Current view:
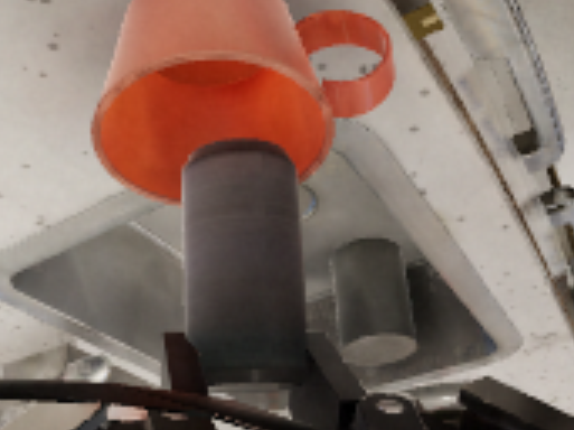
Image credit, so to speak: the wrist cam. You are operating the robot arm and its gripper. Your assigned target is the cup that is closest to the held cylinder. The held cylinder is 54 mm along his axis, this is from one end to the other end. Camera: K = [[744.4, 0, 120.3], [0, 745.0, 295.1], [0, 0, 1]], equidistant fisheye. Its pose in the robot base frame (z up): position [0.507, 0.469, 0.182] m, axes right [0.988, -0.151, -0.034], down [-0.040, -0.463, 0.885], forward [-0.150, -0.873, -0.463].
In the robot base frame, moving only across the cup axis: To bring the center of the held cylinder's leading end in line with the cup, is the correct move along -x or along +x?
-x

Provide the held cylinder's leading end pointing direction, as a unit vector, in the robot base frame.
[0.00, 0.26, -0.96]

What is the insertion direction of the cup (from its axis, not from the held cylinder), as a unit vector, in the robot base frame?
[0.00, 0.00, -1.00]

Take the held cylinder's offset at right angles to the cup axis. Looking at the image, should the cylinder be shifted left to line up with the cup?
Yes

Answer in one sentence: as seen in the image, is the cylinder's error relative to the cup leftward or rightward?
Its error is rightward.

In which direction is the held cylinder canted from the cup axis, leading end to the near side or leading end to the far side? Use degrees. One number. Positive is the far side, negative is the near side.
-15.2

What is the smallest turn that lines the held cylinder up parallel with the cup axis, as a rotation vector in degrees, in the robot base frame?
[-15, 0, 0]

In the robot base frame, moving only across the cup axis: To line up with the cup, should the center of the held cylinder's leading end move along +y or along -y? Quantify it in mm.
+y, 2.3 mm

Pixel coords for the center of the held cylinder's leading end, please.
(238, 158)

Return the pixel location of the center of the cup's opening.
(213, 141)

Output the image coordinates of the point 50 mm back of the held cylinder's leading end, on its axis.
(247, 370)

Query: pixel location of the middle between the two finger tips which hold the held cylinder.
(241, 363)

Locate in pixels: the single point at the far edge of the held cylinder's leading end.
(238, 177)

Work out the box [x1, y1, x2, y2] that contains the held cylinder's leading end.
[186, 136, 289, 177]

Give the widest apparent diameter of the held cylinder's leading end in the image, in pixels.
104 px

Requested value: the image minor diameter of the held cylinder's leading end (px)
40 px

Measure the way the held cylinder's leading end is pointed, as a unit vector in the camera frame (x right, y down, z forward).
[0.00, -0.98, 0.22]

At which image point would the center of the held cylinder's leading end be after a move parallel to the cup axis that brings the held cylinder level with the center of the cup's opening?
(237, 146)

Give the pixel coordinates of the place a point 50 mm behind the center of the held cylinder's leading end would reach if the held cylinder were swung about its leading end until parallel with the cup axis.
(248, 353)
